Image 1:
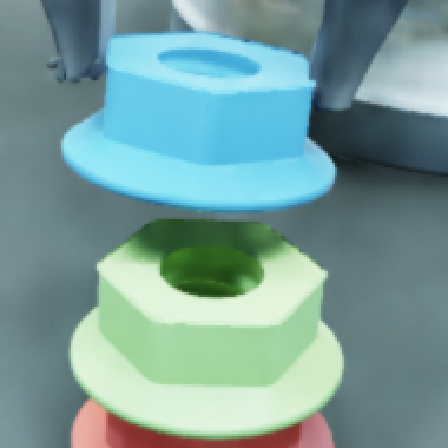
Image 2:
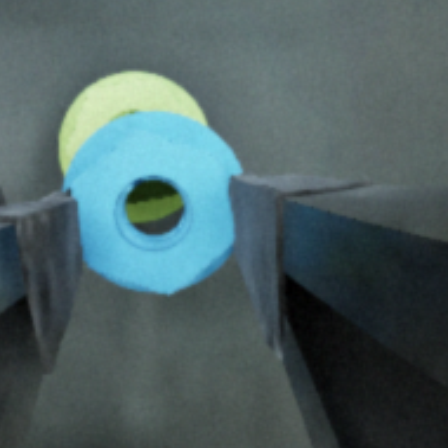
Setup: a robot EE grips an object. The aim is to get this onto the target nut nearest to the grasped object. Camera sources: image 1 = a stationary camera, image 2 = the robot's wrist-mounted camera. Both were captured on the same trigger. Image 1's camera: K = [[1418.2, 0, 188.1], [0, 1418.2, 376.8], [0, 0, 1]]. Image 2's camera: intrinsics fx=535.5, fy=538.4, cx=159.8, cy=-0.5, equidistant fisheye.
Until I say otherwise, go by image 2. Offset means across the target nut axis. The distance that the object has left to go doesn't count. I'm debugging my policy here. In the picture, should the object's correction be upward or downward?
Upward
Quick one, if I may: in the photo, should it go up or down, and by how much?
Up, 12 mm
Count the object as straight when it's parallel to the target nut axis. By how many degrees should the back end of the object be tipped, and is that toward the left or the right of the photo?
2.0°, toward the right.
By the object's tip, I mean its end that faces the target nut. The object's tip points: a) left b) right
b
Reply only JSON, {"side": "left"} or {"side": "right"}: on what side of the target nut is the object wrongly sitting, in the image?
{"side": "right"}
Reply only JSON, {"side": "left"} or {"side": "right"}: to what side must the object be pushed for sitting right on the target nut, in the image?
{"side": "left"}
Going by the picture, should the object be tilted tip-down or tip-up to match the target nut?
tip-down
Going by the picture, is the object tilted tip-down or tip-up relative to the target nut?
tip-up
